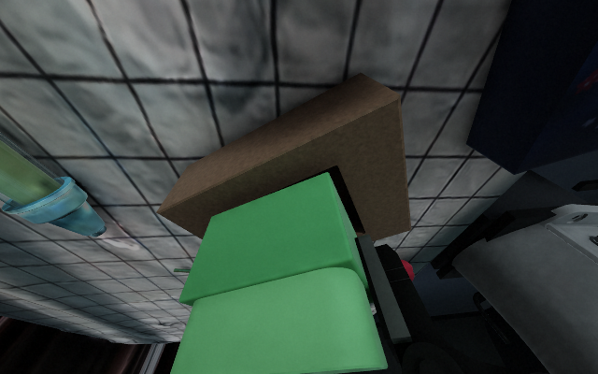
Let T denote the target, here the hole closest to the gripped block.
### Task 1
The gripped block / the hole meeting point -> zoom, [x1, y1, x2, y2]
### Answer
[70, 24, 420, 374]
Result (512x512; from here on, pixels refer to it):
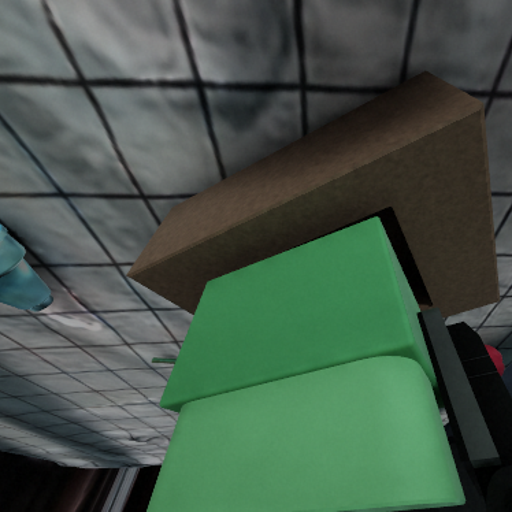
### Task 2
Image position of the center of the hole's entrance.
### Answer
[341, 292]
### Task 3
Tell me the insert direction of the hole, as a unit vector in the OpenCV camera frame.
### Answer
[-0.07, -0.67, 0.74]
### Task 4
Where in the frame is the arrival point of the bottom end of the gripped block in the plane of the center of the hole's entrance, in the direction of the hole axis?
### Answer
[326, 282]
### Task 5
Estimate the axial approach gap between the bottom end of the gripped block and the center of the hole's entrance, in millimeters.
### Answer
9.0
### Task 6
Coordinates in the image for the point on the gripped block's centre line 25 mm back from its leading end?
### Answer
[329, 368]
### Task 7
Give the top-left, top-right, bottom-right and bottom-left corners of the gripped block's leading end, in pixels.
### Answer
[206, 281], [378, 214], [423, 317], [298, 351]
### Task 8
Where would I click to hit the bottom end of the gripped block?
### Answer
[327, 301]
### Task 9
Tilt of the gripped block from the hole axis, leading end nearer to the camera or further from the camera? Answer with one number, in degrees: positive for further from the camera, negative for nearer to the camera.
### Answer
0
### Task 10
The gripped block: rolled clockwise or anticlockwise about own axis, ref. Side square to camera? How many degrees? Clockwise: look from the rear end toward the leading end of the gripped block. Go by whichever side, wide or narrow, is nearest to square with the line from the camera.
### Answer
25° anticlockwise
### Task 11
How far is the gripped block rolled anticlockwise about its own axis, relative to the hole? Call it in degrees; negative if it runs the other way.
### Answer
-1
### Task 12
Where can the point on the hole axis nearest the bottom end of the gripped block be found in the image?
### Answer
[343, 310]
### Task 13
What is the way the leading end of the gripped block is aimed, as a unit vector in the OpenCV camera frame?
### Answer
[-0.05, -0.67, 0.74]
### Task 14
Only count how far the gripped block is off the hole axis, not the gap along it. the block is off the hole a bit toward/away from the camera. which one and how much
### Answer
toward, 7.5 mm
